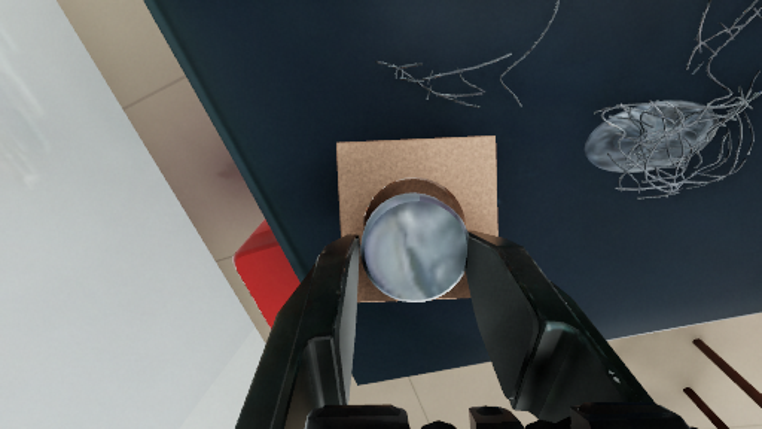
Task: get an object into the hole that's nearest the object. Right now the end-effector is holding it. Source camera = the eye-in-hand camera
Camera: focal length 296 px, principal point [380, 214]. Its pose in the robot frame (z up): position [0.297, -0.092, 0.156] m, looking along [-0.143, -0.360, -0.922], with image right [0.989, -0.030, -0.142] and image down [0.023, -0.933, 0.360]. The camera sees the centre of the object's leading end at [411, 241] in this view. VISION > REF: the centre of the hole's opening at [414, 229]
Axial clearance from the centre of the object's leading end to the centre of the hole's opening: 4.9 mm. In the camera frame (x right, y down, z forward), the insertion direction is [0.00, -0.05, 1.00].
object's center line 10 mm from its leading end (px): [414, 249]
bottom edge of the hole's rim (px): [413, 280]
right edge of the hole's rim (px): [466, 229]
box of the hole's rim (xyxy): [362, 177, 465, 280]
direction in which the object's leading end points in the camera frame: [0.00, -0.17, 0.99]
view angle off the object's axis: 16 deg
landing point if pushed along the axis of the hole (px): [410, 239]
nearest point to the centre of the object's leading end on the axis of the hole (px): [415, 230]

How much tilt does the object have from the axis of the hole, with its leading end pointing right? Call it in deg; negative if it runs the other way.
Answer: 0

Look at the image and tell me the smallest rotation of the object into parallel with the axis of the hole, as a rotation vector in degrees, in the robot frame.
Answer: [-7, 0, 1]

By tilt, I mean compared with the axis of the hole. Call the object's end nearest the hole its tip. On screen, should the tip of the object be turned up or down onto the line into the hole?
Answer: down

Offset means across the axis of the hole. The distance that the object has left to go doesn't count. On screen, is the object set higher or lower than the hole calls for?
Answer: lower

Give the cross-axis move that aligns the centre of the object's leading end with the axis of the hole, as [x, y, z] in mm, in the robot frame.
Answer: [1.3, 3.8, -1.5]

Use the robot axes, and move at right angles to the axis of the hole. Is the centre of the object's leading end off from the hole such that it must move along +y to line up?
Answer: yes

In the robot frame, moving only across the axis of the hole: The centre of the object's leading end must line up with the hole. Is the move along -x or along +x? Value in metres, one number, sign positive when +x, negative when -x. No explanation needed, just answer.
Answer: 0.0013
